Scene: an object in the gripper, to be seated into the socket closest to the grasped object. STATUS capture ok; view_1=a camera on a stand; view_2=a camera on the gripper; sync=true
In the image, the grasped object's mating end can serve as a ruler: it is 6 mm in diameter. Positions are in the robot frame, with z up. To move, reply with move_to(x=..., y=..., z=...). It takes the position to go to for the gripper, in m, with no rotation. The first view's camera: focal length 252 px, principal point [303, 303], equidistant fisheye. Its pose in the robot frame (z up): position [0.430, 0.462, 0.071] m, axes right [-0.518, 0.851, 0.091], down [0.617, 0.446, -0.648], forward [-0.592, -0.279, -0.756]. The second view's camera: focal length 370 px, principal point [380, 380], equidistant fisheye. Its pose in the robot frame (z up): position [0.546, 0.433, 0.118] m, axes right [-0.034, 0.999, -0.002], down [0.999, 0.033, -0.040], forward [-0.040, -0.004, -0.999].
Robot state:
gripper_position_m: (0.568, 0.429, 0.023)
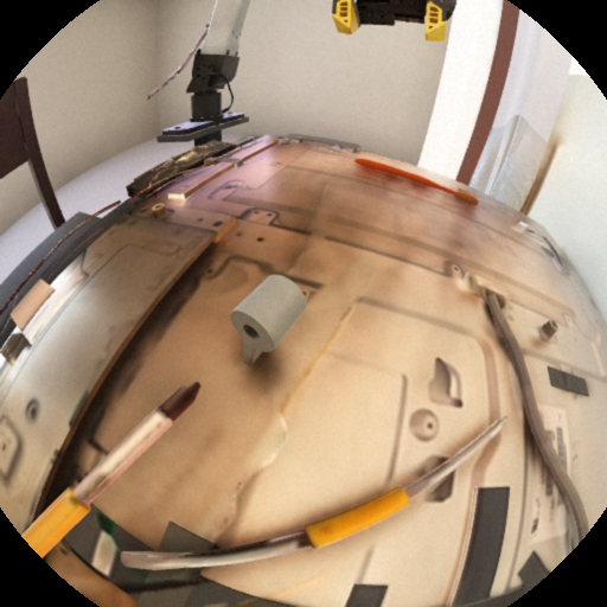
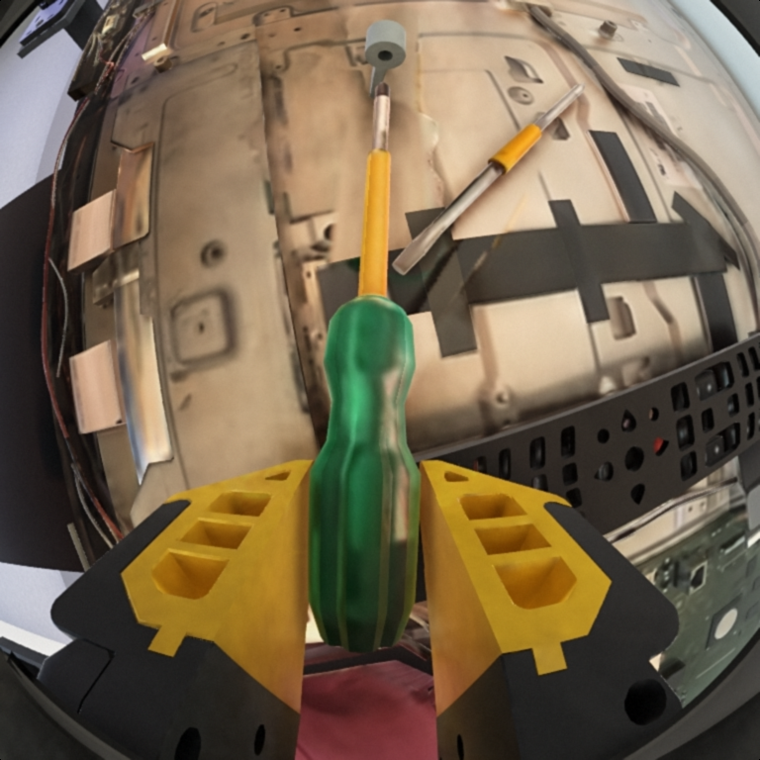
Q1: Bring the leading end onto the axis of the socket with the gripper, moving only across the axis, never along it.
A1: move_to(x=0.568, y=0.429, z=0.020)
